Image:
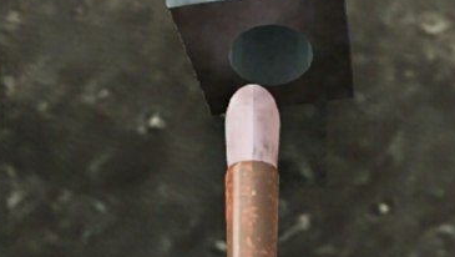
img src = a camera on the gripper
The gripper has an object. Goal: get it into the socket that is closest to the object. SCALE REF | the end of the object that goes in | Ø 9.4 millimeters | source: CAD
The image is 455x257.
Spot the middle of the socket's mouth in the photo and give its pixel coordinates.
[270, 56]
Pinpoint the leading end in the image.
[252, 87]
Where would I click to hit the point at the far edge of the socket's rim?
[270, 85]
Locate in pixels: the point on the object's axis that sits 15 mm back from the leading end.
[252, 167]
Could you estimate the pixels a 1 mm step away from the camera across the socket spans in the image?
4.2
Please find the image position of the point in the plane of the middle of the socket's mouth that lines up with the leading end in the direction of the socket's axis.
[252, 71]
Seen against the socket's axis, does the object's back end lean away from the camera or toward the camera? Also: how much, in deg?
away, 10 deg
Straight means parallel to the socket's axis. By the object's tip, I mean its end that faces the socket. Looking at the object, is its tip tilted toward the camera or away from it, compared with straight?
toward
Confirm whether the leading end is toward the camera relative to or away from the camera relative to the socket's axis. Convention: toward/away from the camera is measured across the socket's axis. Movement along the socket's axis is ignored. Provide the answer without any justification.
away
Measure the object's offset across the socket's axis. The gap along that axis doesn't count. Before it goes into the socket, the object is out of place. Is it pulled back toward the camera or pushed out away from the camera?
Pushed out
